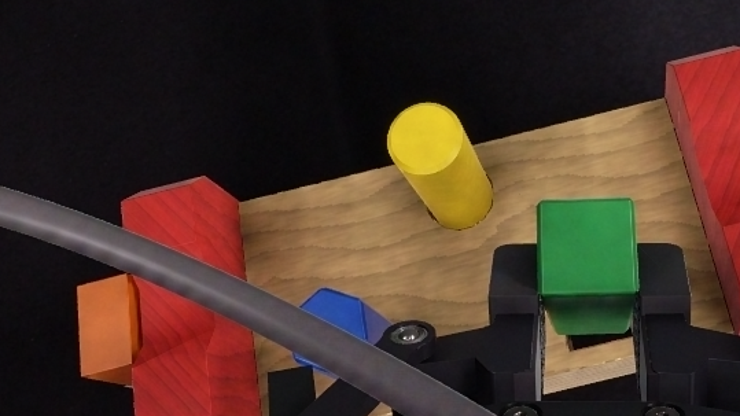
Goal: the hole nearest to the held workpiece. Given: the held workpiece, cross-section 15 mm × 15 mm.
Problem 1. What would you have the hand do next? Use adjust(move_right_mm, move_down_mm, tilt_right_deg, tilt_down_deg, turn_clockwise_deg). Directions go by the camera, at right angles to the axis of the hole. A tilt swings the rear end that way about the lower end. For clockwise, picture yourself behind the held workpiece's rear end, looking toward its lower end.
adjust(-0.3, -2.0, -3, -3, -12)
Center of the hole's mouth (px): (594, 309)
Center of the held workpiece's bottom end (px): (589, 296)
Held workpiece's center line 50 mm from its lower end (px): (586, 250)
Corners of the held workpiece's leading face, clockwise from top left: (551, 261), (625, 258), (629, 333), (553, 335)
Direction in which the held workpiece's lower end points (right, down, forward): [0.07, 0.31, 0.95]
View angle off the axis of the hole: 10.7 deg
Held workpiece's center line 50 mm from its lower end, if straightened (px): (572, 233)
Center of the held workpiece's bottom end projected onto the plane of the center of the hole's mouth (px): (596, 318)
